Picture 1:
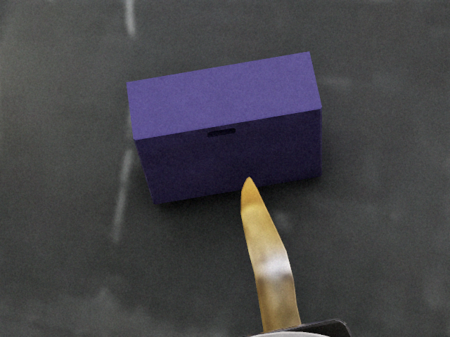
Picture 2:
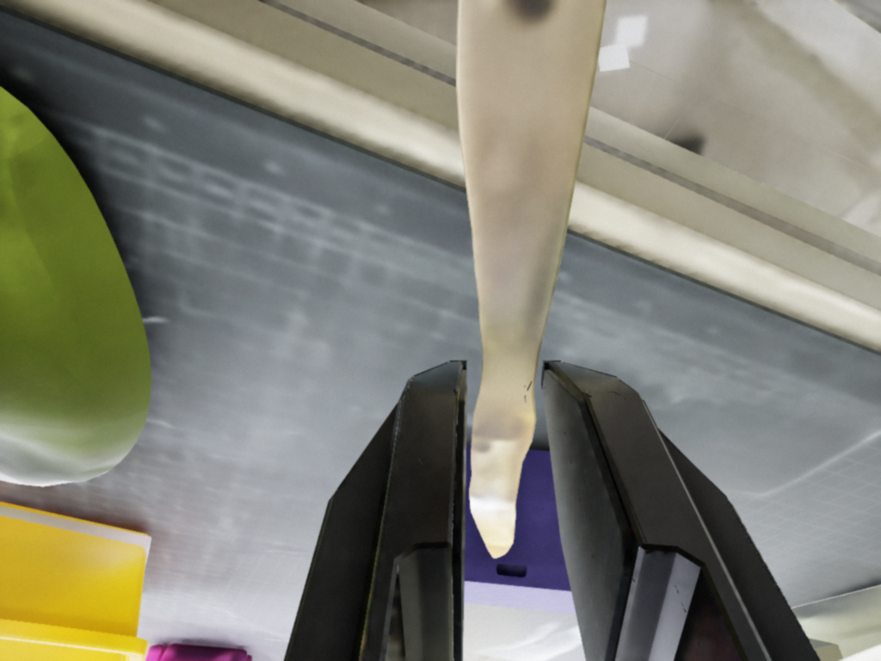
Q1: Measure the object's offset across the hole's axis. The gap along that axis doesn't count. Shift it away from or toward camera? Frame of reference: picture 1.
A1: Away

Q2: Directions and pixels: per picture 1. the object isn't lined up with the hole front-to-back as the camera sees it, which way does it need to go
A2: back, away from the camera

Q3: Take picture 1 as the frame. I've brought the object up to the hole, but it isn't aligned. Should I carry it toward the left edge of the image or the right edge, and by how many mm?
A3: The left edge, 6.1 mm

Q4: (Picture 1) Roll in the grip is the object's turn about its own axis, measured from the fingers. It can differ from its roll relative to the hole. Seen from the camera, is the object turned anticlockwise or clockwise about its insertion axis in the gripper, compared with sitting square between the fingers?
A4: Clockwise

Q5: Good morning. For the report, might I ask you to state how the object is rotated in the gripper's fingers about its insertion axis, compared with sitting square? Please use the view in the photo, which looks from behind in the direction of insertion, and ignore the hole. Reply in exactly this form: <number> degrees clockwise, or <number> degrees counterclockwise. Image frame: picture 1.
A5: 6.9 degrees clockwise

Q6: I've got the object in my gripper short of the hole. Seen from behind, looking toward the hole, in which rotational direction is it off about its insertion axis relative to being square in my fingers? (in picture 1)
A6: Clockwise
